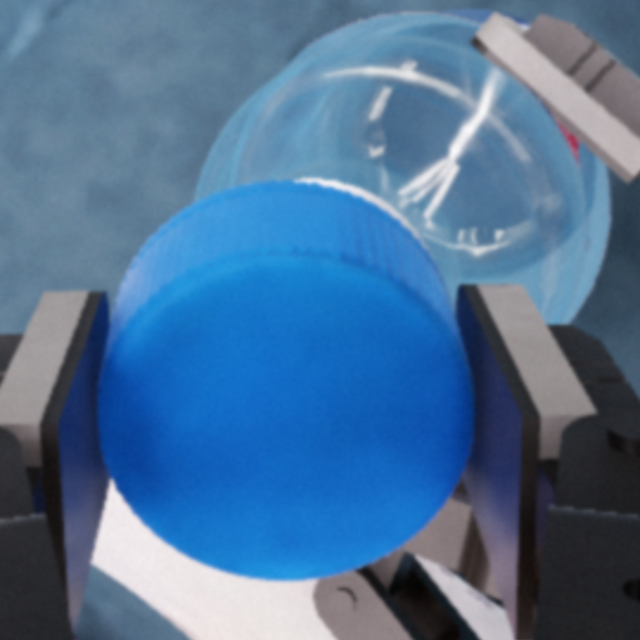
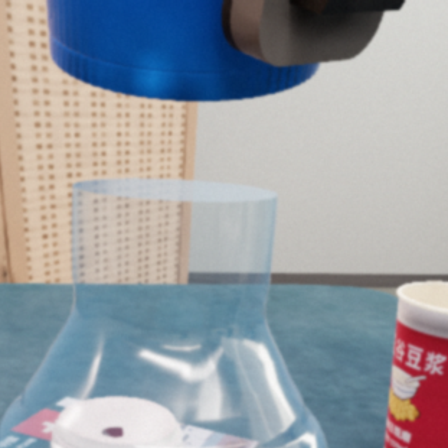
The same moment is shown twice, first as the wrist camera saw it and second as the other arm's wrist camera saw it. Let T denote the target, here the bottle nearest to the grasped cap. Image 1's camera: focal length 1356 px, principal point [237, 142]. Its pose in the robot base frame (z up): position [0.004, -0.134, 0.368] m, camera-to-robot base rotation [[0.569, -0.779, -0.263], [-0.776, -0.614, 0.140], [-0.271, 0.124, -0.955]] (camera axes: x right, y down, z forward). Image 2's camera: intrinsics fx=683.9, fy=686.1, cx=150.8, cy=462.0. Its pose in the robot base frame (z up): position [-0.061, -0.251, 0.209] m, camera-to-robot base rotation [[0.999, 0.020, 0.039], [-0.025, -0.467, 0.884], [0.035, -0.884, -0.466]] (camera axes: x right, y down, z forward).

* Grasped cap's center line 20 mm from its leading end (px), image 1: [285, 427]
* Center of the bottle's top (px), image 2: [175, 187]
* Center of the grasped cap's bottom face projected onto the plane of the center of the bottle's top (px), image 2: [178, 187]
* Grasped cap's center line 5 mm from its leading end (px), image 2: [187, 14]
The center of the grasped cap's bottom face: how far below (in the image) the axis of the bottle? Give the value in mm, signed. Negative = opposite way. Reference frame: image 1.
-0.6
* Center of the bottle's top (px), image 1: [316, 305]
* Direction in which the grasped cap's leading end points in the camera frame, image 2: [-0.02, 0.69, 0.73]
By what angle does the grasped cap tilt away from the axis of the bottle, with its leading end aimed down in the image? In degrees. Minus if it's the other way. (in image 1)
-12
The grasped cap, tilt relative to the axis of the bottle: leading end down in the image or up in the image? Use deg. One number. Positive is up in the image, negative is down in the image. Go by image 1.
12
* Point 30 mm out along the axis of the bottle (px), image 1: [258, 369]
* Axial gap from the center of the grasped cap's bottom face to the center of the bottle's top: 19.0 mm
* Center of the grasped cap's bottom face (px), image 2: [184, 53]
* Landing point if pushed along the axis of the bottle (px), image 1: [316, 300]
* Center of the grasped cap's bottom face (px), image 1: [282, 338]
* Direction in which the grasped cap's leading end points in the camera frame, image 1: [0.02, -0.33, 0.94]
